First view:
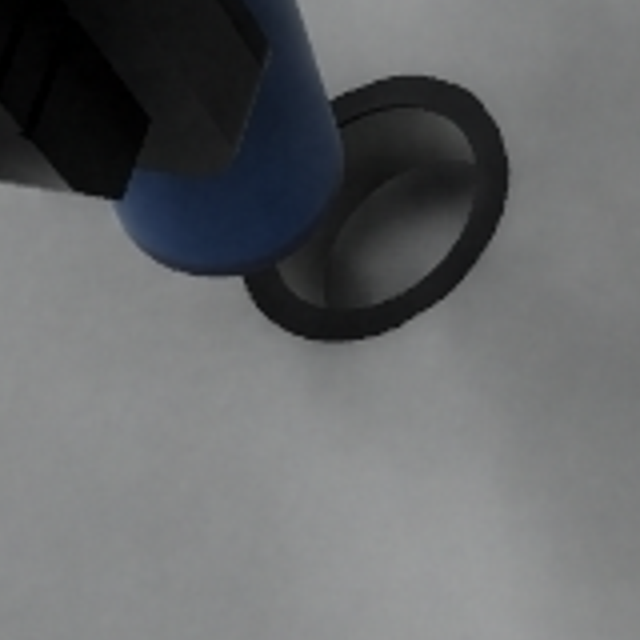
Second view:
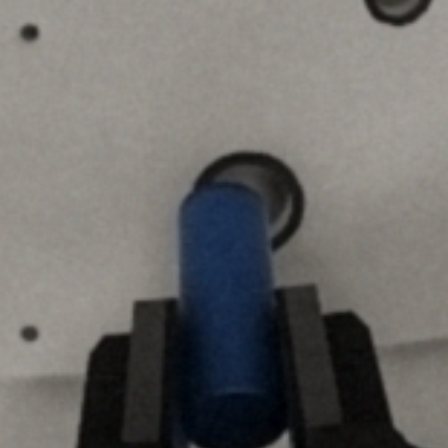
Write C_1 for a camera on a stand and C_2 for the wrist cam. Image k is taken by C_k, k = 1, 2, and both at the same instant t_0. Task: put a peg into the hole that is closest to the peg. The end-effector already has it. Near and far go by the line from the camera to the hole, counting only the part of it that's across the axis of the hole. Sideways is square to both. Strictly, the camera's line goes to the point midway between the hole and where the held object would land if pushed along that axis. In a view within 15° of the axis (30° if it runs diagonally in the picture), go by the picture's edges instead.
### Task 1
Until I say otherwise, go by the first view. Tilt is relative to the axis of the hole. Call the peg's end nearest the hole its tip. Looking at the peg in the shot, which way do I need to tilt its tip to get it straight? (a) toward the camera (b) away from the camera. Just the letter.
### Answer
a
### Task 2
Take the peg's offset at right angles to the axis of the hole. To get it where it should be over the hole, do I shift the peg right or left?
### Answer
right
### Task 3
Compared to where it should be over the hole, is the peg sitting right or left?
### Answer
left
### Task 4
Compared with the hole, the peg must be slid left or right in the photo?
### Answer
Right
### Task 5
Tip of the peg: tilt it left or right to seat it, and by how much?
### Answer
Right by 12°
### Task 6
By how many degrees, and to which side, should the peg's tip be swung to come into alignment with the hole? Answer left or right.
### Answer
12 degrees, right
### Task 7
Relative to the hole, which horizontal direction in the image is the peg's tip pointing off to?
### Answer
Left
